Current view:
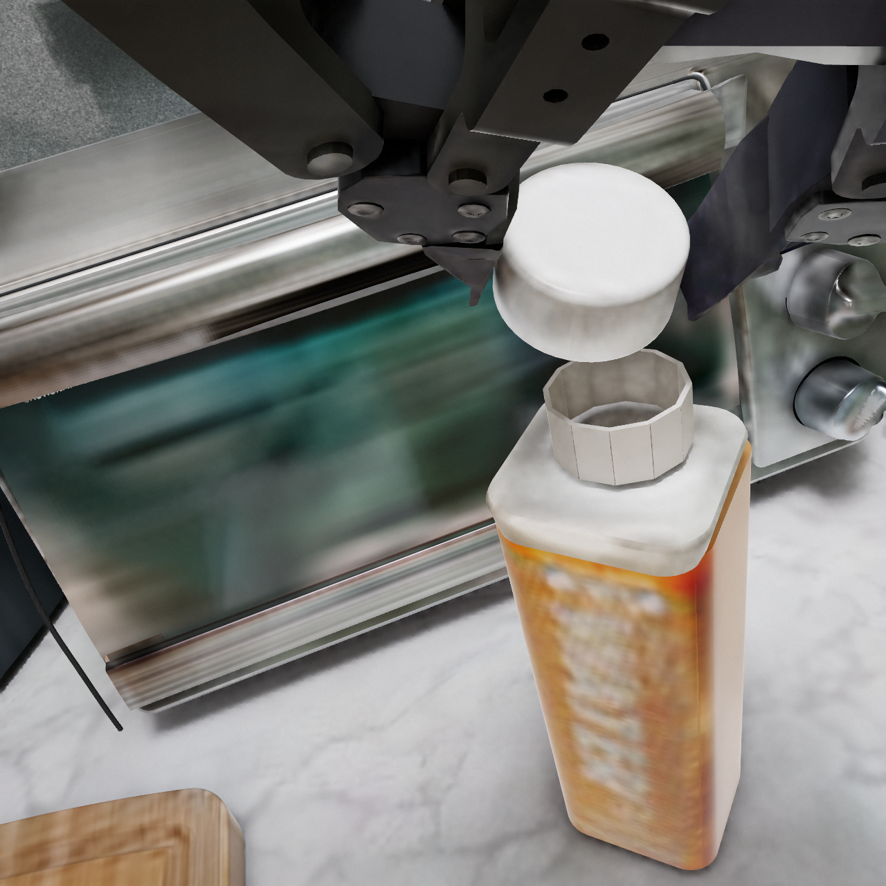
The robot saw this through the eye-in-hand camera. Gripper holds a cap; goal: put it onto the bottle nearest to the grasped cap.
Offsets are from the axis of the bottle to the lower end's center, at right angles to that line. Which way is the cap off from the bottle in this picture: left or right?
left
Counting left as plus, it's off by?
5 mm
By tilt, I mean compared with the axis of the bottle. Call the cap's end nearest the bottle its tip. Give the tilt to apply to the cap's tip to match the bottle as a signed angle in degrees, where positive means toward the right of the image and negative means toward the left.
+13°
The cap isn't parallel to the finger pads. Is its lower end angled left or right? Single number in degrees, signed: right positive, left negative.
0
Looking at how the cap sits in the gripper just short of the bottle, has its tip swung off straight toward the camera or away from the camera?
Its tip has swung 22° away from the camera.
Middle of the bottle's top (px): (615, 386)
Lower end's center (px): (582, 292)
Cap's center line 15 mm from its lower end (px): (591, 246)
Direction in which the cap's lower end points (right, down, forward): [0.00, 0.51, 0.86]
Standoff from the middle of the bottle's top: 27 mm
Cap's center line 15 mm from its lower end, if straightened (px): (574, 232)
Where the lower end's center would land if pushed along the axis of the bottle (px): (593, 388)
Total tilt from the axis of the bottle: 25°
